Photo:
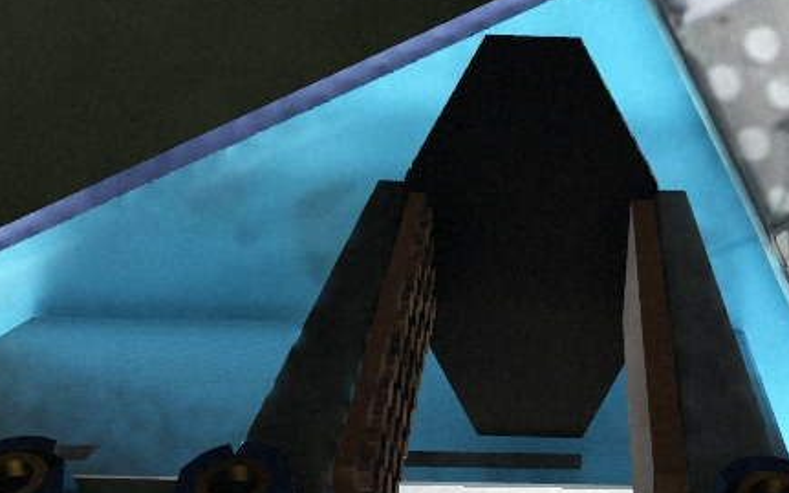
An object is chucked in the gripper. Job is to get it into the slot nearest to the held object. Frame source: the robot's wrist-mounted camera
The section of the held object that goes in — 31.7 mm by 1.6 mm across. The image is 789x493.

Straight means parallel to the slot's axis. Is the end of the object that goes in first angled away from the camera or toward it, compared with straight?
away
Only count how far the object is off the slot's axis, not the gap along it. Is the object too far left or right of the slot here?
right
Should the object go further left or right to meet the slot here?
left
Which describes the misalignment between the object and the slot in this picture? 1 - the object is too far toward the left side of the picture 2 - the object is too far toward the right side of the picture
2
